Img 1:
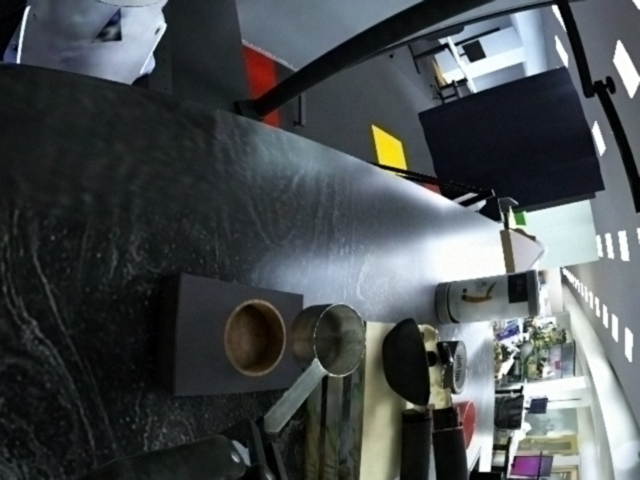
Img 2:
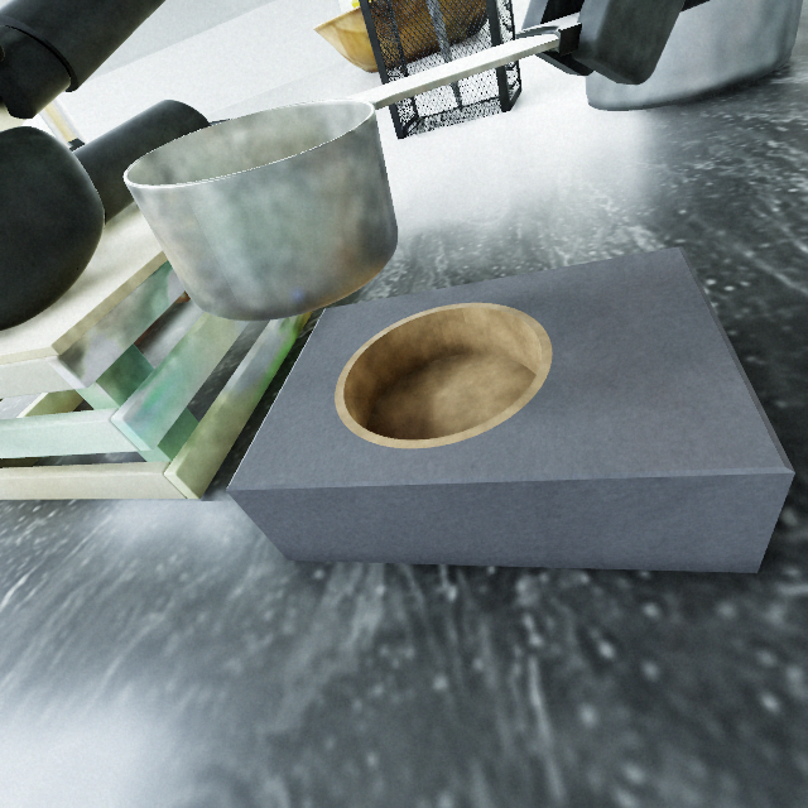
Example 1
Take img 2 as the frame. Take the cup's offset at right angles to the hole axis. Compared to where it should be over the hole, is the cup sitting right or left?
left

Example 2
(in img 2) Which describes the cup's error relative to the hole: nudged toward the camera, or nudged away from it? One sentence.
It's nudged away from the camera.

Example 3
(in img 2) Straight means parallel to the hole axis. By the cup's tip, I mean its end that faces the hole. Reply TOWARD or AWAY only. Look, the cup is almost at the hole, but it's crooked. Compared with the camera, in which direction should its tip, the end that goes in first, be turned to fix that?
TOWARD

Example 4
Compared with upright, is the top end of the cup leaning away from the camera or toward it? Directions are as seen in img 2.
toward

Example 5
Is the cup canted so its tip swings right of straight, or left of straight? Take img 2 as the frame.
Left

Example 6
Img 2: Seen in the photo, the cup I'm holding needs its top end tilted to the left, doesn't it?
Yes
